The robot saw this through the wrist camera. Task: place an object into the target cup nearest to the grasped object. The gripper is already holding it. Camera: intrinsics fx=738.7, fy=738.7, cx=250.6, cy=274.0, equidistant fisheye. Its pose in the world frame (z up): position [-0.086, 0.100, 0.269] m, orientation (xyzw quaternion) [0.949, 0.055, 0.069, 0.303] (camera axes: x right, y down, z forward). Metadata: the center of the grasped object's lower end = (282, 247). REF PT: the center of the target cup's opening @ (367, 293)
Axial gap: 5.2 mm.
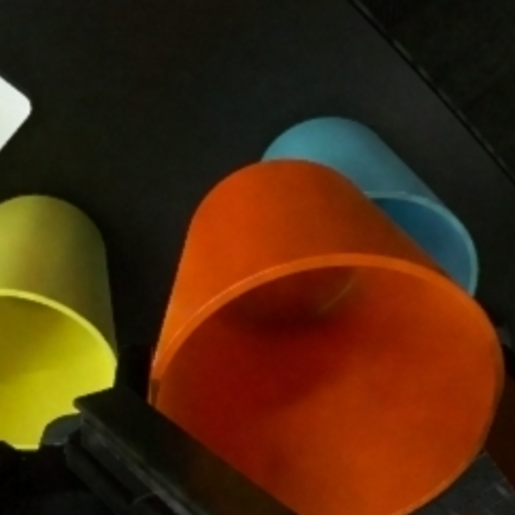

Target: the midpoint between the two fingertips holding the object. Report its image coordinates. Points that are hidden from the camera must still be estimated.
(310, 366)
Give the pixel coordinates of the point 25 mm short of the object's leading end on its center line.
(294, 288)
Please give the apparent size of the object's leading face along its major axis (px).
189 px
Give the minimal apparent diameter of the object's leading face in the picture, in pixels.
167 px
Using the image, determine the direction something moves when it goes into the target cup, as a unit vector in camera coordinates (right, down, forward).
[-0.10, -0.58, 0.81]
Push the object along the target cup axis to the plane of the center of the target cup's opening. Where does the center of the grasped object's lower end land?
(280, 237)
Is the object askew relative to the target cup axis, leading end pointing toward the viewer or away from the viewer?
Away
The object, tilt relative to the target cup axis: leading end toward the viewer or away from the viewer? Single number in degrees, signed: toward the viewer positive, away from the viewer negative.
-7
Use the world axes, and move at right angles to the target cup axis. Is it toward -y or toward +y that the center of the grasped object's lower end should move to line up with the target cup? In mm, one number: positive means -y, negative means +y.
19.3
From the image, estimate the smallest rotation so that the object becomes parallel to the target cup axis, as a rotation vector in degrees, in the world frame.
[7, 1, 0]
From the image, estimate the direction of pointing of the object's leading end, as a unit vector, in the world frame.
[0.03, -0.12, -0.99]
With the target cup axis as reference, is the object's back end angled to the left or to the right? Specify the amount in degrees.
Right, 2°
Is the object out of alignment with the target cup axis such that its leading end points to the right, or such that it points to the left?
Left
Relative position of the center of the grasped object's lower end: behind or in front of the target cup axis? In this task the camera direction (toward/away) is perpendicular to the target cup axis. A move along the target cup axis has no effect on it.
In front
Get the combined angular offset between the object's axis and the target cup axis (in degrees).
7°
